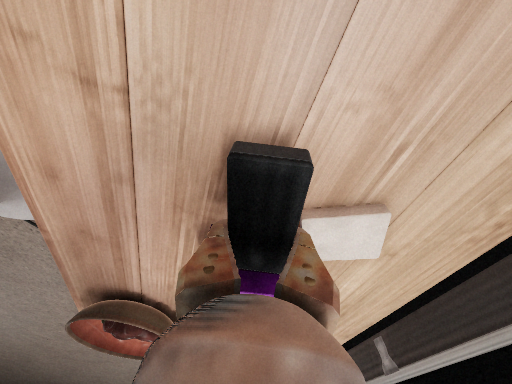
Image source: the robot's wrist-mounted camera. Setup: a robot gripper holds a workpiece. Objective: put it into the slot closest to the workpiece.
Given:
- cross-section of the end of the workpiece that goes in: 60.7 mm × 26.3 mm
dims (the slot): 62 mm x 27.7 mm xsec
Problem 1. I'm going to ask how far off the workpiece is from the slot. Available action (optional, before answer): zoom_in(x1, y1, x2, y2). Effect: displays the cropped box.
zoom_in(150, 100, 370, 320)
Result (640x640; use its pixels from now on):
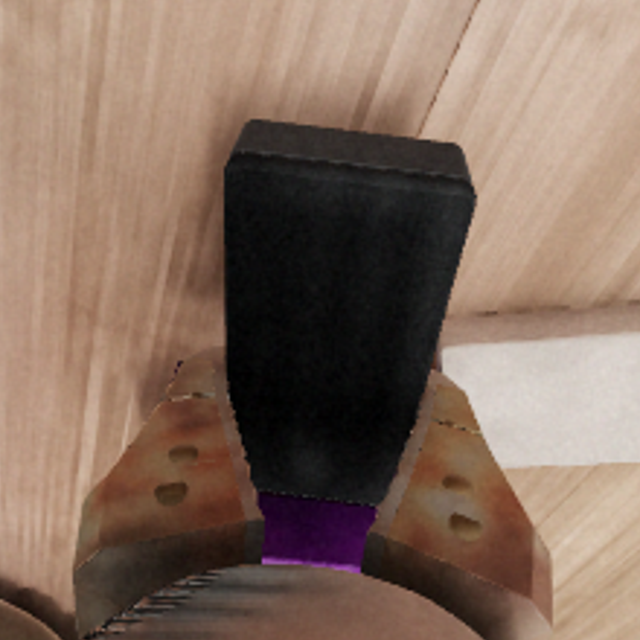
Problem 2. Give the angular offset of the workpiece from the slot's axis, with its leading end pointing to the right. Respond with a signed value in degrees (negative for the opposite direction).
+1
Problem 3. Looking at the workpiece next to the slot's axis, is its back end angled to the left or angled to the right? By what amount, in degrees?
1 deg left
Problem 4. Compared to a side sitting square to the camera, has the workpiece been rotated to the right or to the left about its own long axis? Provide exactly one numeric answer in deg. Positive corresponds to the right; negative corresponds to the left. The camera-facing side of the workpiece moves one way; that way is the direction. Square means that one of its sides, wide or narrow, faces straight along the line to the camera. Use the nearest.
+2
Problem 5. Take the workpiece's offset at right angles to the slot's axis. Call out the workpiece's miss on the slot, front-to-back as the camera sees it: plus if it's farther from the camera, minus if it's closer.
-3.0 mm
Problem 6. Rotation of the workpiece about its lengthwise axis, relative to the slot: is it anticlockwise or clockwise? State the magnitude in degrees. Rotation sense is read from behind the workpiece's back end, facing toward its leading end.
1 deg clockwise
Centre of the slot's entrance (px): (306, 467)
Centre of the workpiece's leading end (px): (313, 468)
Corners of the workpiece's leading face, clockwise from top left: (243, 431), (389, 448), (391, 509), (230, 489)
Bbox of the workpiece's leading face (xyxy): [230, 431, 391, 509]
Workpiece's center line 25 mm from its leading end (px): (319, 425)
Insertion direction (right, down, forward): [-0.09, 0.81, 0.58]
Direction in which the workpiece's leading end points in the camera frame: [-0.08, 0.80, 0.60]
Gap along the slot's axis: 4.6 mm
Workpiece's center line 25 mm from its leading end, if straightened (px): (320, 424)
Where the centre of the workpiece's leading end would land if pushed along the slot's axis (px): (312, 475)
